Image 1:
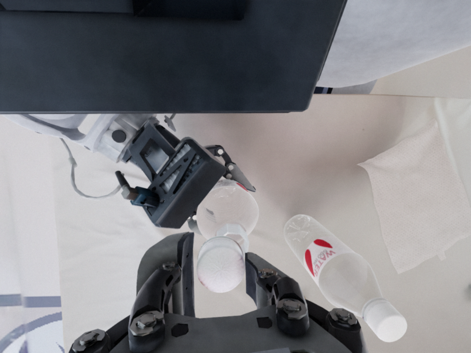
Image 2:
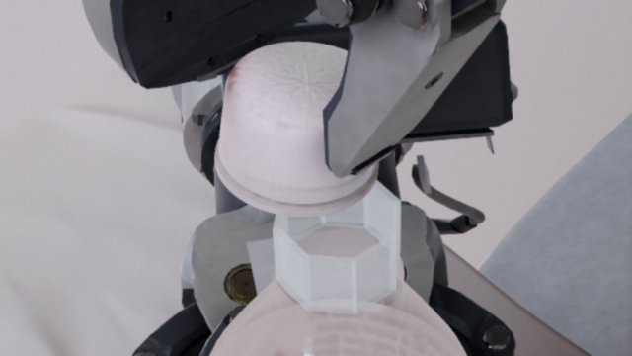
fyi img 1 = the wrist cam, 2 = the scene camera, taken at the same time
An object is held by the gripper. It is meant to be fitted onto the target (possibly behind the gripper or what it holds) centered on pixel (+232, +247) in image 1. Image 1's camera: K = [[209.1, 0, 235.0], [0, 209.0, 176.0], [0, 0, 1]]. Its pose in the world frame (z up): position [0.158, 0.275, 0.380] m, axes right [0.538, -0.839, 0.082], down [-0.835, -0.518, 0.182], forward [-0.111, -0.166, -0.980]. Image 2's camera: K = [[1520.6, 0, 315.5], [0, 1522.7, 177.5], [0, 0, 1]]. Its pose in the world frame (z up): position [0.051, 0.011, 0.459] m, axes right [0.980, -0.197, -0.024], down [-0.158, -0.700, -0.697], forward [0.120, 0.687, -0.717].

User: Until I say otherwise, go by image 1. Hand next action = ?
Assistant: Swing the object's tail end 8° farther from the camera, pivoting on its leading end. Move the object 9.5 mm right and 1.3 mm closer to the camera. Then push it straight on.
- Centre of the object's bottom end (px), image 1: x=220, y=257
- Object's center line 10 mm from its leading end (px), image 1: x=220, y=264
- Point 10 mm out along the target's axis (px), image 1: x=233, y=254
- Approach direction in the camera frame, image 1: [-0.08, -0.18, 0.98]
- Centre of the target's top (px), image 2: x=336, y=214
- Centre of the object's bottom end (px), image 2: x=296, y=162
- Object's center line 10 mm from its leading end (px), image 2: x=300, y=123
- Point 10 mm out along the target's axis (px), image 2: x=335, y=181
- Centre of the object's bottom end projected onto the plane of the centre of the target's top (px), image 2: x=298, y=196
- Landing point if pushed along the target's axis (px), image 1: x=220, y=250
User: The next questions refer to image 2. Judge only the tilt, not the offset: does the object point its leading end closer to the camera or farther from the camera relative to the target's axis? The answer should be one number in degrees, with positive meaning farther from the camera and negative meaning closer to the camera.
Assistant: -6
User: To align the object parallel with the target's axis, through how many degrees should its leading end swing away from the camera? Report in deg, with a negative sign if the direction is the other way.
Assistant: 6
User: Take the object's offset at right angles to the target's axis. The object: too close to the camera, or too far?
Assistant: Too far
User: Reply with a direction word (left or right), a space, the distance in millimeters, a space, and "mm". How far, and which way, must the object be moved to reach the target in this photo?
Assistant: right 7.8 mm
